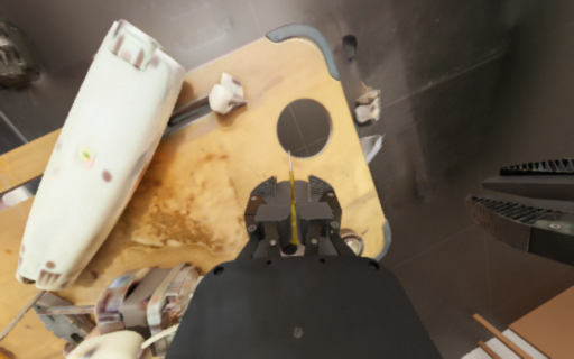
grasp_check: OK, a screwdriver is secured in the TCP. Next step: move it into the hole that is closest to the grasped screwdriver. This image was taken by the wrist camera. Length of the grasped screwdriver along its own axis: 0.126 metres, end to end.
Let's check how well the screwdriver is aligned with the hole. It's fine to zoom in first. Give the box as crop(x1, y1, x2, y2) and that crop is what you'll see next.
crop(240, 170, 360, 290)
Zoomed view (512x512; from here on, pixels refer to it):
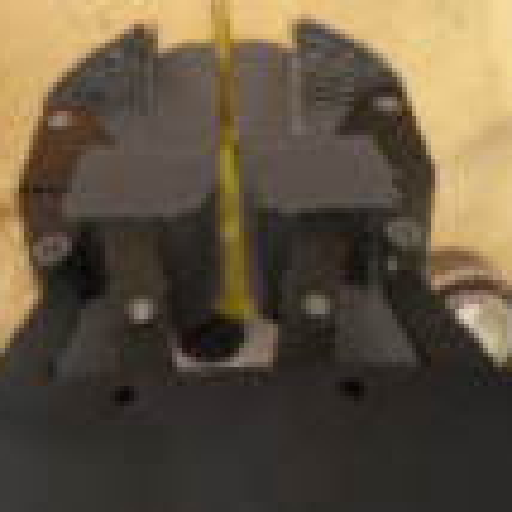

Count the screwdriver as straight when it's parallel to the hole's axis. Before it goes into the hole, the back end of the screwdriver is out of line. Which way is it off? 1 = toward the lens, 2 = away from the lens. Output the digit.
2

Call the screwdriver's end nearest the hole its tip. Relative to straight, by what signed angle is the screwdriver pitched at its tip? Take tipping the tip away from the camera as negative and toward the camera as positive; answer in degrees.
+7.2°

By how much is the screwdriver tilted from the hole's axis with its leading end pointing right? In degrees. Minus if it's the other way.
-1.2

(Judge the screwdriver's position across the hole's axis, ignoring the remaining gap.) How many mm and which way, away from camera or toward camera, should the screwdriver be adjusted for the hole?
10 mm toward the camera.

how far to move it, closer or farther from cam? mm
closer, 10 mm

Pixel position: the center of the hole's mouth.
(210, 333)

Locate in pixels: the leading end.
(237, 298)

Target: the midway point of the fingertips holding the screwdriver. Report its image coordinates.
(223, 56)

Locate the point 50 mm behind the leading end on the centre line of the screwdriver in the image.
(230, 169)

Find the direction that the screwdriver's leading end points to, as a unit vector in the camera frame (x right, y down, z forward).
[0.07, 0.91, 0.41]

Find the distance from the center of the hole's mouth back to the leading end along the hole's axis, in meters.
0.002 m

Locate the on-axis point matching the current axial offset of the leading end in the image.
(209, 328)

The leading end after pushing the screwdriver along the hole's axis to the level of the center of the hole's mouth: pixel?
(238, 303)
